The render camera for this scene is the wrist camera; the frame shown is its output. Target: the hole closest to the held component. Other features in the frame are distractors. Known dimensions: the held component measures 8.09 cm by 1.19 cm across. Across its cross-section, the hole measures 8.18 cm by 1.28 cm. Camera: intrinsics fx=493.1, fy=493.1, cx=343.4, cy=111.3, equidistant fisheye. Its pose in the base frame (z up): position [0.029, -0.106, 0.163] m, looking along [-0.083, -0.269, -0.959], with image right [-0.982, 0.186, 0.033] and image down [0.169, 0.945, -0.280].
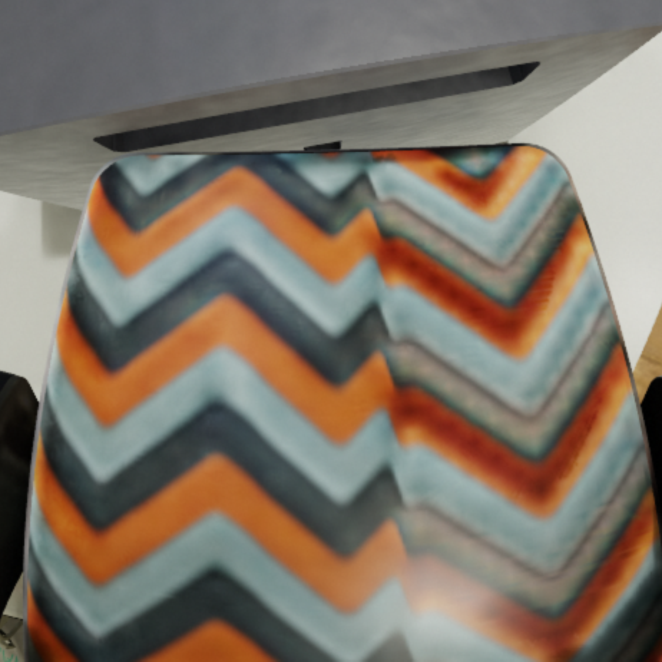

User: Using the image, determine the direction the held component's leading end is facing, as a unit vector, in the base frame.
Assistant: [-0.14, -0.88, -0.45]
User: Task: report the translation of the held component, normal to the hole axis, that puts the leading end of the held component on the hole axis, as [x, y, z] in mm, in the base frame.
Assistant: [-0.3, 0.0, 0.0]
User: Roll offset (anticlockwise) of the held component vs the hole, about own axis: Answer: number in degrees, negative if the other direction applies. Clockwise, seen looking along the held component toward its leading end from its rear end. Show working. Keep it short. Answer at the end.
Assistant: Across its leading end, its midline runs from (122, 169) to (536, 158)
Matched to the hole, that would run from (125, 173) to (538, 154)
So it's rolled about 2° clockwise
Answer: -2
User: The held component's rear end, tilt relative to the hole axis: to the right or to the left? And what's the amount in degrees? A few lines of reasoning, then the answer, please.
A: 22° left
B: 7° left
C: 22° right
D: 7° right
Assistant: Leading end at (329, 167)
50 mm back along its center line: (341, 479)
If it were straight, that would be at (384, 445)
The difference has a component of 41.4 px to the left
At about 6.77 px/mm, that's 41.4 / 6.77 = 6.1 mm
Its rear end leans asin(6.1 / 50) = 7° that way, so its leading end points to the right
Answer: B
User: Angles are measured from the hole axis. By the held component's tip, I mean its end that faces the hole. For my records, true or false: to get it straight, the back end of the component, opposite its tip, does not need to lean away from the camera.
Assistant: False
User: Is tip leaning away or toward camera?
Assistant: away
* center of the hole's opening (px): (320, 108)
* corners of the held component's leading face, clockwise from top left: (112, 148), (546, 137), (526, 178), (133, 188)
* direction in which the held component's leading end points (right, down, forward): [-0.04, -0.73, 0.68]
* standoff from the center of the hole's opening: 10.6 mm
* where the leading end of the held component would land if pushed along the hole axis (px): (319, 108)
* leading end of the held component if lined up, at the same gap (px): (331, 167)
